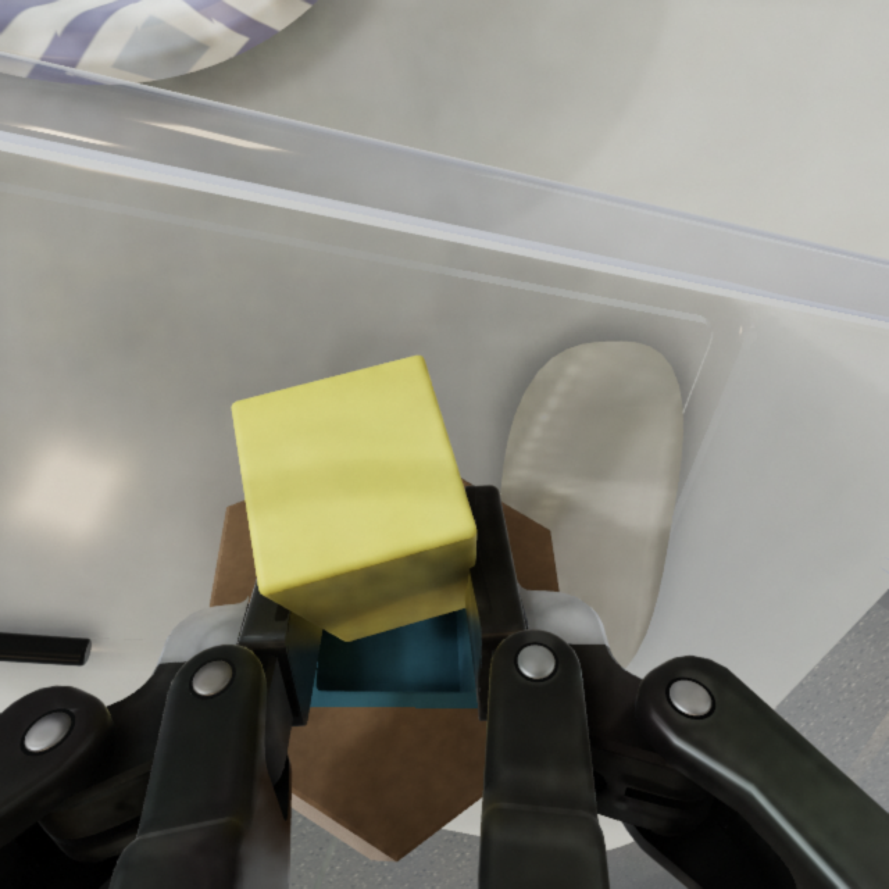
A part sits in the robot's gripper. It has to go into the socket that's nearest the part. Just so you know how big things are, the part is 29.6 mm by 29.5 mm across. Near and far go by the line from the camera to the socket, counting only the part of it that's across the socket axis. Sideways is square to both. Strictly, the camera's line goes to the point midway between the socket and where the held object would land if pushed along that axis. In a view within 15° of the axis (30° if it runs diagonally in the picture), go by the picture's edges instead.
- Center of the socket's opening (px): [398, 611]
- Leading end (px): [394, 560]
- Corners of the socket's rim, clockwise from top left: [326, 537], [466, 546], [475, 692], [315, 690]
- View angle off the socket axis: 20.5°
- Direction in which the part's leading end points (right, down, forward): [0.04, 0.40, 0.92]
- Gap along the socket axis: 7 mm
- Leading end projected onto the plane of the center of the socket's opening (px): [389, 572]
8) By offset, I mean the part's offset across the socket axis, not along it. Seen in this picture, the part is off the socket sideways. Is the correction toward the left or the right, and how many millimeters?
Toward the right, 6 mm
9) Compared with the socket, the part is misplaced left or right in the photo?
Left
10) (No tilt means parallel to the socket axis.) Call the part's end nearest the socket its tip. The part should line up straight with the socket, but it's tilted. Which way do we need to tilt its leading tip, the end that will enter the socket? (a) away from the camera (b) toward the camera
b
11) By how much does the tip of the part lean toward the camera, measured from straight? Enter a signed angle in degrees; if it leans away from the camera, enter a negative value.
-15.7°
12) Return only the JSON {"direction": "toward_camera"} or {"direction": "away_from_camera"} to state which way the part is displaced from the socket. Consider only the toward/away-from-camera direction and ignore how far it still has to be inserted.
{"direction": "away_from_camera"}
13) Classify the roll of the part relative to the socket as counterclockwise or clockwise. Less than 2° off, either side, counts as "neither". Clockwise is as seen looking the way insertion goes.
Counterclockwise
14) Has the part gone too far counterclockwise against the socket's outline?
Yes
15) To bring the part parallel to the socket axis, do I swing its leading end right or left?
Left
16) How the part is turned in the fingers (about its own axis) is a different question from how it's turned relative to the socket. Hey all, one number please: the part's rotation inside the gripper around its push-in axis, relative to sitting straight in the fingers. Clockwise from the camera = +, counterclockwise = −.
-12.7°
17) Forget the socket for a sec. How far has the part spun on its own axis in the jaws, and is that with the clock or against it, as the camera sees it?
12.7 degrees against the clock
